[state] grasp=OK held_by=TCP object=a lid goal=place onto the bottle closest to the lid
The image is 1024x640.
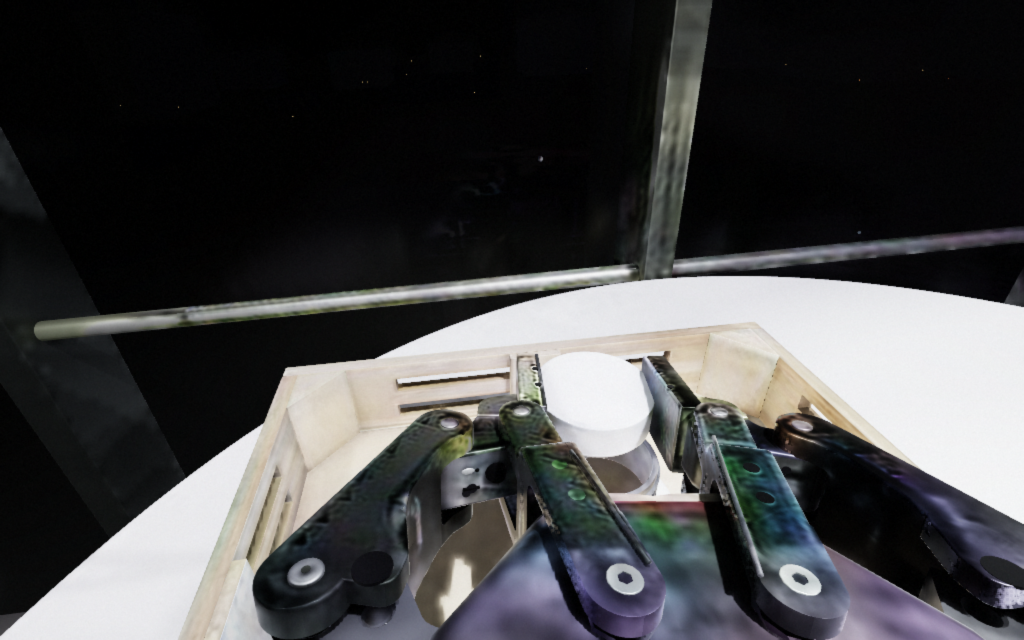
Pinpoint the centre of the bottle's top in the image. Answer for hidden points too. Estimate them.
(604, 455)

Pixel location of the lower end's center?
(590, 412)

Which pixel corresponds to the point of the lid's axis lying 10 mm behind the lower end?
(593, 390)

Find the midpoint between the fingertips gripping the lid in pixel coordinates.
(587, 379)

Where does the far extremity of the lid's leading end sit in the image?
(594, 377)

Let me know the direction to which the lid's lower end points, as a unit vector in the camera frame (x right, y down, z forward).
[-0.02, 0.85, 0.53]

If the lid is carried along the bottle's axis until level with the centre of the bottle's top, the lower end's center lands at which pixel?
(587, 436)

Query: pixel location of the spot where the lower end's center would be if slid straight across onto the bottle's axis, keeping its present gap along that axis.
(607, 431)

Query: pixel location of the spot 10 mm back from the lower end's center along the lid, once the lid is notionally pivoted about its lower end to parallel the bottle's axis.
(592, 390)

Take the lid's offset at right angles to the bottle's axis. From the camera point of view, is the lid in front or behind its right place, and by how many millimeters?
Behind, 7.6 mm

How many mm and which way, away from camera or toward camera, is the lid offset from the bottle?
7.6 mm away from the camera.

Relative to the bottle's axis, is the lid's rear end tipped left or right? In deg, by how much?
2° right

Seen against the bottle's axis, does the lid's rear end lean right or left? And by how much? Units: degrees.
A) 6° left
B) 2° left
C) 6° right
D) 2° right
D
